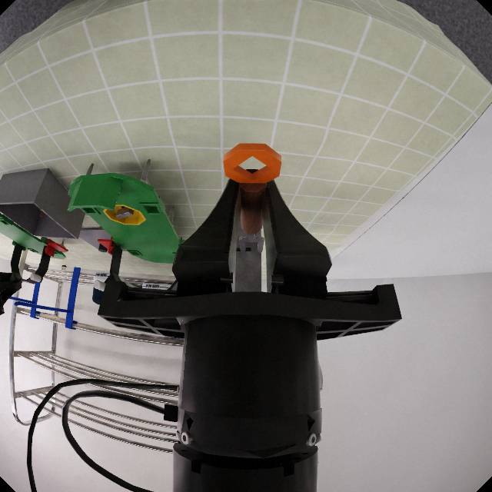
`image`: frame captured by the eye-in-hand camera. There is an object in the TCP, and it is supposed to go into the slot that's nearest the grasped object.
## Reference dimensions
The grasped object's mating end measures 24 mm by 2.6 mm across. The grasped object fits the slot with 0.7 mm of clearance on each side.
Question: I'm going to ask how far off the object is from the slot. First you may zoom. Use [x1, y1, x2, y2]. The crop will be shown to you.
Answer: [190, 200, 290, 300]
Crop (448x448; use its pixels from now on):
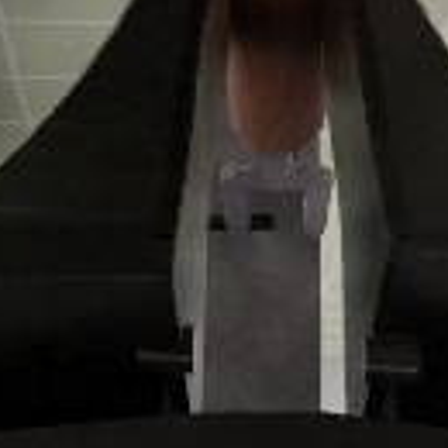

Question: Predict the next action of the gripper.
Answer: Shift the object 13.0 mm left and 5.5 mm to the far side. Then push it straight in.
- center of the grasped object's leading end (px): (276, 234)
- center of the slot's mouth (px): (222, 222)
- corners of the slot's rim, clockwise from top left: (172, 214), (273, 214), (273, 229), (172, 229)
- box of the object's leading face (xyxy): [231, 228, 321, 239]
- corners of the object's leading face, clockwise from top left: (231, 228), (321, 230), (321, 239), (231, 238)
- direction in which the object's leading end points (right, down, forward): [0.02, 0.33, 0.94]

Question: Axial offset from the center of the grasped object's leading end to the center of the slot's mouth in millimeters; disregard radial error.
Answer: Unclear from this far: about 0 to 8 mm. A closer look would help.
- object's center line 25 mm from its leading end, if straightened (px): (274, 198)
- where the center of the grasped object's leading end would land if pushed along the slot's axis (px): (276, 235)
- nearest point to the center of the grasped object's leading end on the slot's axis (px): (222, 220)
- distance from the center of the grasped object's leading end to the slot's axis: 14.1 mm
